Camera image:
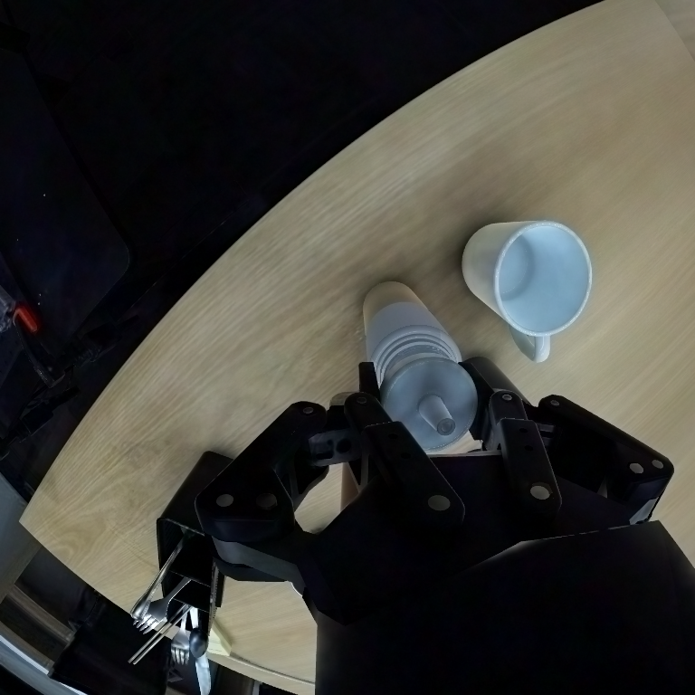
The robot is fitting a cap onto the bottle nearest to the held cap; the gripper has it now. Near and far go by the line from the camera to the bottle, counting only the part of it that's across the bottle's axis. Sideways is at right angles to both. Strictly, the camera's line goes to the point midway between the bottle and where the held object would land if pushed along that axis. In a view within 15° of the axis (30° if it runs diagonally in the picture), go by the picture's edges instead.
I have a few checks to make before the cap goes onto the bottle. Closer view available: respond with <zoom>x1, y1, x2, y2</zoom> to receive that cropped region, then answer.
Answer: <zoom>340, 280, 520, 460</zoom>
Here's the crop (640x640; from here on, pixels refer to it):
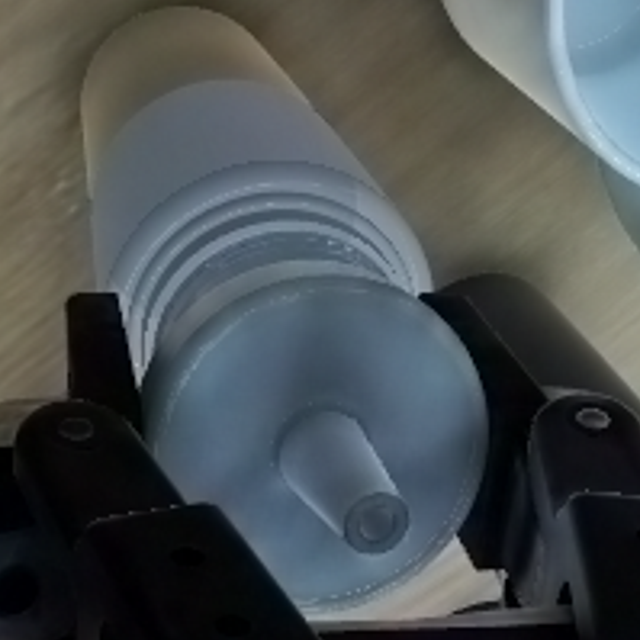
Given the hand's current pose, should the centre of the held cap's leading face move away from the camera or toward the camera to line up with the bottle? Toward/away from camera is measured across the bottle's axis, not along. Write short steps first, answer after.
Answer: Leading end at (302, 427), bottle at (287, 369)
Gap along the axis ≈ 19.9 mm
Pushed straight on, it lands at (275, 356)
Its miss has a component of 16.8 px toward the camera
Scale that way ≈ 6.74 px/mm
Offset = 16.8 / 6.74 = 2.5 mm
Answer: away
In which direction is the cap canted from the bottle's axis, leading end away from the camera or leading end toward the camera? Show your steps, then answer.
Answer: Leading end at (302, 427)
30 mm back along its center line: (368, 511)
If it were straight, that would be at (355, 572)
The difference has a component of 48.5 px toward the camera
At about 8.32 px/mm, that's 48.5 / 8.32 = 5.8 mm
Its tail end leans asin(5.8 / 30) = 11° that way, so its leading end points away from the camera
Answer: away
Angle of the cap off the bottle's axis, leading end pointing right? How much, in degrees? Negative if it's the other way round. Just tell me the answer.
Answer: -6
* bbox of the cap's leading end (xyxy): [133, 260, 462, 584]
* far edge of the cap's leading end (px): (359, 569)
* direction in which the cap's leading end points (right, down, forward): [0.00, -0.12, 0.99]
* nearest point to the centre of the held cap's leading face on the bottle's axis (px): (316, 441)
